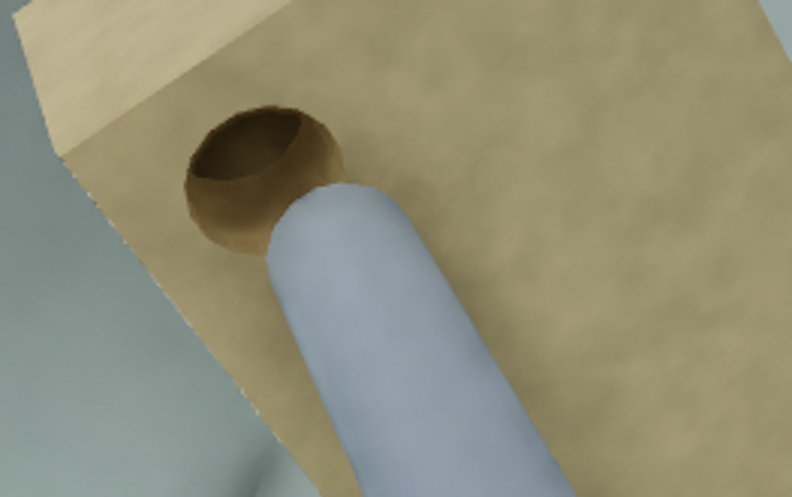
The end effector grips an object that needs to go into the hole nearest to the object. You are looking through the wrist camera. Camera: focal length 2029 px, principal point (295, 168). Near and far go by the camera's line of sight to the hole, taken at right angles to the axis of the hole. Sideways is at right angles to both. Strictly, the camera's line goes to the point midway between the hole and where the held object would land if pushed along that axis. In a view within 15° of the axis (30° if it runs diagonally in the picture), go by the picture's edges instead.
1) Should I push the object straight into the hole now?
No. Shift the object 2.5 mm left and 3.7 mm toward the camera. Then guide it straight in.
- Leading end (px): (335, 241)
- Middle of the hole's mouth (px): (265, 181)
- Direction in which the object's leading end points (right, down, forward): [-0.21, -0.41, 0.89]
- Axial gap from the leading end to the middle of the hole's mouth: 6.3 mm
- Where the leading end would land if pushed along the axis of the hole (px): (314, 204)
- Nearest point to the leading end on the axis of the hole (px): (284, 218)
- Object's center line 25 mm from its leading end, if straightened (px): (432, 418)
